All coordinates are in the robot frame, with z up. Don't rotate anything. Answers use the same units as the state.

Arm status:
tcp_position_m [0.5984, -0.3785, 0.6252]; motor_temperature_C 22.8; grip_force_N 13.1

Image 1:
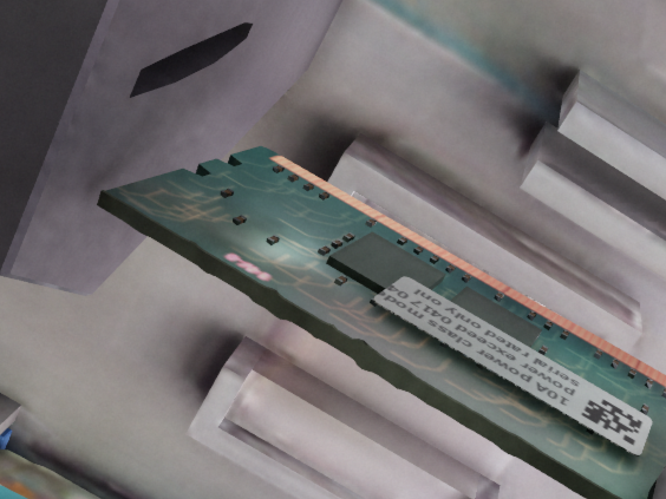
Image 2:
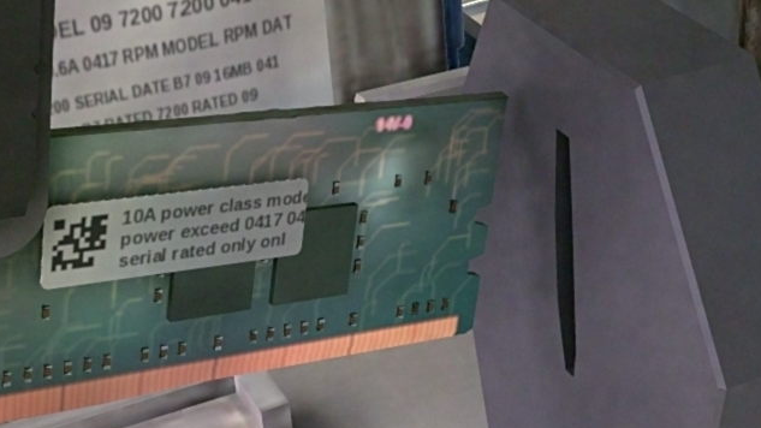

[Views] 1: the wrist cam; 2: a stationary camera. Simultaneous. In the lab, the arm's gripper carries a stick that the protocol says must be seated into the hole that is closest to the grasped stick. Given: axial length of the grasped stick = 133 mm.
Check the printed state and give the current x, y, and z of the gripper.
[0.5984, -0.3785, 0.6252]
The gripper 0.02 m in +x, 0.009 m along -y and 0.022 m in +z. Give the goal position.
[0.6184, -0.3875, 0.6472]
